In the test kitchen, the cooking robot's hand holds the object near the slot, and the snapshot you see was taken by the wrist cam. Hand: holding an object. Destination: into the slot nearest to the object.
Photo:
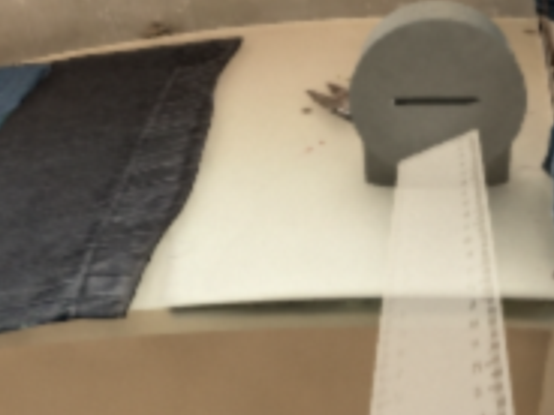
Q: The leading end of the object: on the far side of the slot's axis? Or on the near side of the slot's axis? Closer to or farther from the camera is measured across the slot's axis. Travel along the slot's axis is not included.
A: Far side
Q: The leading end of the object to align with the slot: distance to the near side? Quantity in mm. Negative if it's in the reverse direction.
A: 18.6
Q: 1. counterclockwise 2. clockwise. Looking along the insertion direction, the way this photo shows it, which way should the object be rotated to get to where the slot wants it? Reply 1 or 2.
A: 2
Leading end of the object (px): (438, 147)
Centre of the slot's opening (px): (437, 101)
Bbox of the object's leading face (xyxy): [400, 129, 476, 164]
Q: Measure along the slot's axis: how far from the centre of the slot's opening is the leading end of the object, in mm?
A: Can't tell exactly at this size: roughly 0 to 13 mm. A closer look would settle it.
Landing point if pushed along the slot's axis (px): (438, 143)
